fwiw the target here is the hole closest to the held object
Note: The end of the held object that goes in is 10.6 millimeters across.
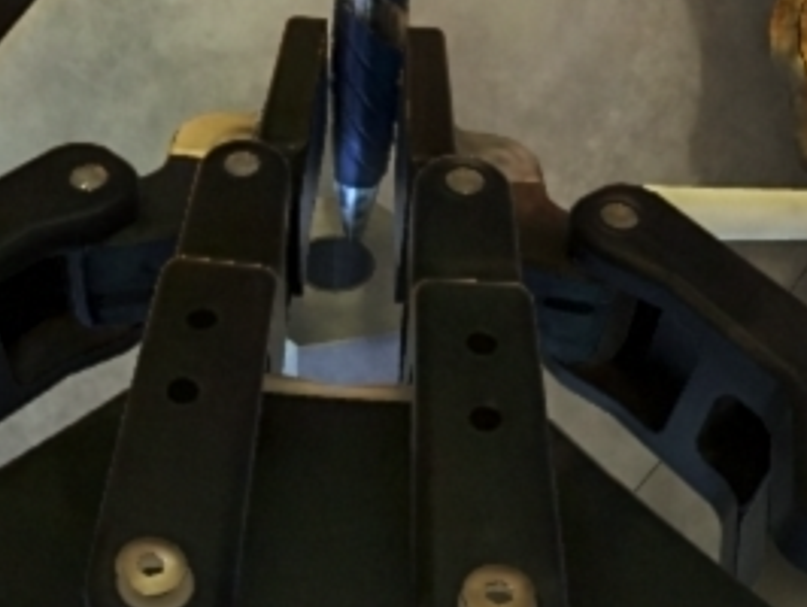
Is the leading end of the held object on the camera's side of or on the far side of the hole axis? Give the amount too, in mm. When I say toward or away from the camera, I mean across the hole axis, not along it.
far side, 5.5 mm
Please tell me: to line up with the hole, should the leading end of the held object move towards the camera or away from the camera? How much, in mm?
towards, 5.5 mm
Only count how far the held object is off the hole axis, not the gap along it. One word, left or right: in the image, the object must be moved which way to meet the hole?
left
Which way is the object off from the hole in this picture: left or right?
right
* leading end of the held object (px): x=353, y=237
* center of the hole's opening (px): x=333, y=262
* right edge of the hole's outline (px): x=370, y=265
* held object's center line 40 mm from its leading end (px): x=369, y=51
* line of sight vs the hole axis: 46.0°
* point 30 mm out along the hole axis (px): x=339, y=129
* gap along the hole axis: 1.6 mm
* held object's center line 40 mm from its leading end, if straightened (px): x=365, y=51
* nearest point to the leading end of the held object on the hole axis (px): x=333, y=256
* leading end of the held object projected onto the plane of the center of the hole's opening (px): x=353, y=243
